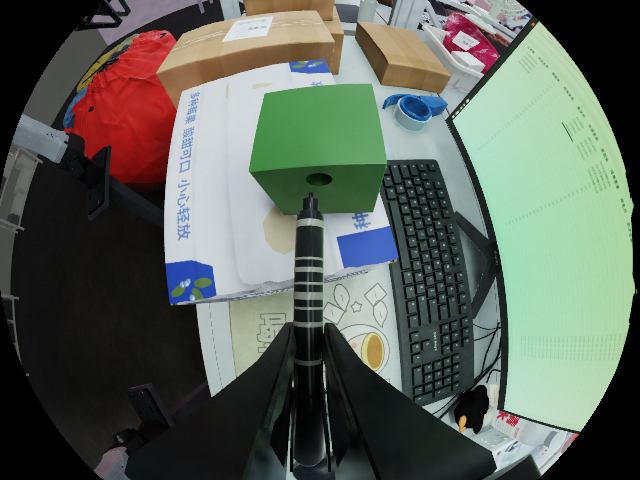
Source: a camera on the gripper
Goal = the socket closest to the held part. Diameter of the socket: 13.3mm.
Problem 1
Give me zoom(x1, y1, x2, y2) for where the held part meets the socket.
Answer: zoom(210, 130, 380, 300)
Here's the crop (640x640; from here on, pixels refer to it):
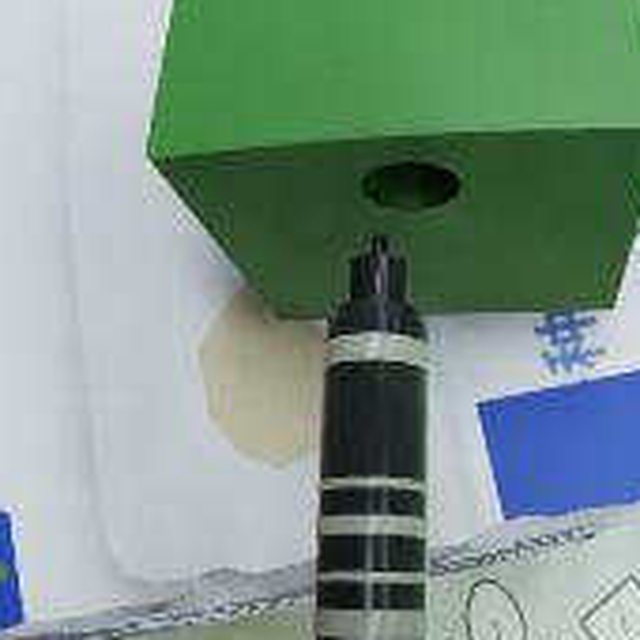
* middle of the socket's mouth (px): (410, 187)
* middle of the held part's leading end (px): (379, 233)
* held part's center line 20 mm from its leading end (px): (375, 390)
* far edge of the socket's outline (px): (409, 210)
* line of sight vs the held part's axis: 64.4°
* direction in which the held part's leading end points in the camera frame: [0.01, -0.97, 0.23]
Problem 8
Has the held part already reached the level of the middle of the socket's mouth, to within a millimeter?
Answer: no
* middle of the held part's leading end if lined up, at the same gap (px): (410, 251)
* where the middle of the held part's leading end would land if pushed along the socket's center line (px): (381, 168)
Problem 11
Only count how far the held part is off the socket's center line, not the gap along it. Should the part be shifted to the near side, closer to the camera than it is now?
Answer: No
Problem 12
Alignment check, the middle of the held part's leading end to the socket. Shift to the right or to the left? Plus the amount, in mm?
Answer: 3.8 mm right
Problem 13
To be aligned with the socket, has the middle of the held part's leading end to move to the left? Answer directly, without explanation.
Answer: no
